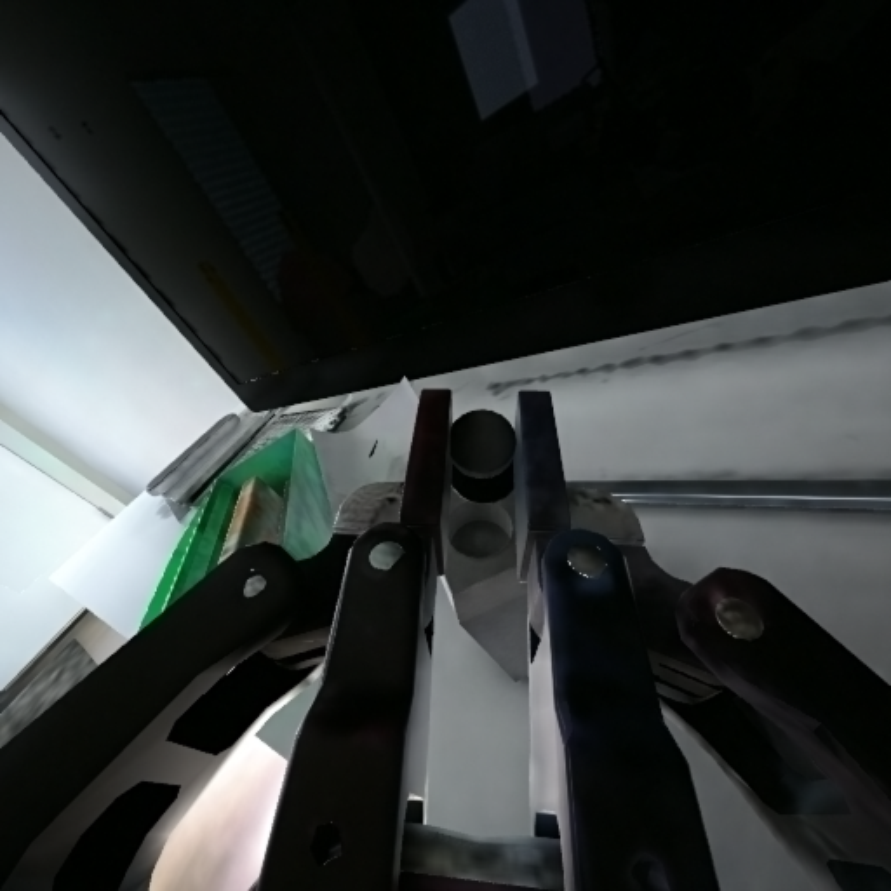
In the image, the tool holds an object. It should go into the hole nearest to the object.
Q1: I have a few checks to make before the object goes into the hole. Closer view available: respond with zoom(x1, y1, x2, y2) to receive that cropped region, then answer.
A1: zoom(380, 360, 650, 630)
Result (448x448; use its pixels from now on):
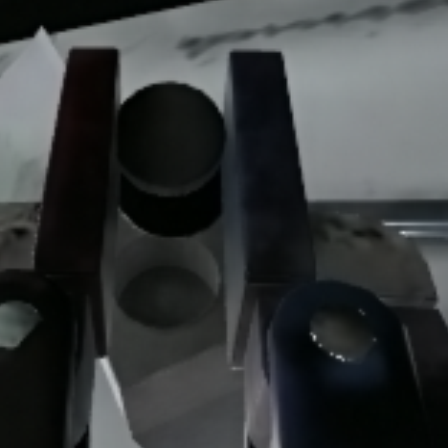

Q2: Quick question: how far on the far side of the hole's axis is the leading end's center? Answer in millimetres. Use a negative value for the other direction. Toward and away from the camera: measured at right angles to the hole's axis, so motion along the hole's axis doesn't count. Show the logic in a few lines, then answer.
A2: Leading end at [172, 183], hole at [164, 277]
Gap along the axis ≈ 26.2 mm
Pushed straight in, it lands at [176, 264]
Its miss has a component of 12.0 px farther from the camera
Scale that way ≈ 4.47 px/mm
Offset = 12.0 / 4.47 = 2.7 mm
Answer: +2.7

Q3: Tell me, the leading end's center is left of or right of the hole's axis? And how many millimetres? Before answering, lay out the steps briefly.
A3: Leading end at [172, 183], hole at [164, 277]
Gap along the axis ≈ 26.2 mm
Pushed straight in, it lands at [176, 264]
Its miss has a component of 13.5 px right
Scale that way ≈ 5.05 px/mm
Offset = 13.5 / 5.05 = 2.7 mm
Answer: Right, 2.7 mm

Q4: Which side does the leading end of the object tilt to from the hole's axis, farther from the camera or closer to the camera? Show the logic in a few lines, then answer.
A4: If it were straight, the object would be seen about 38° from end-on
It's seen about 19° from end-on
Its rear end leans 38 - 19 = 19° closer to the camera, so its leading end points farther from the camera
Answer: Farther

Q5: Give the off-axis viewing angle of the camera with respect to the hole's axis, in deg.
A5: 30°

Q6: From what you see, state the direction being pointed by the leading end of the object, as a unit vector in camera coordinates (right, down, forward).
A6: [0.12, 0.39, 0.91]

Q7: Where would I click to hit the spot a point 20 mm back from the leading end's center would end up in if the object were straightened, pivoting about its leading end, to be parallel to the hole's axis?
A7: [167, 98]

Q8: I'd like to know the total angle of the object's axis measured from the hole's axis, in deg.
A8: 19°

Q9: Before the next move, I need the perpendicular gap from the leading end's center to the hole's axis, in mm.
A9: 3.8 mm
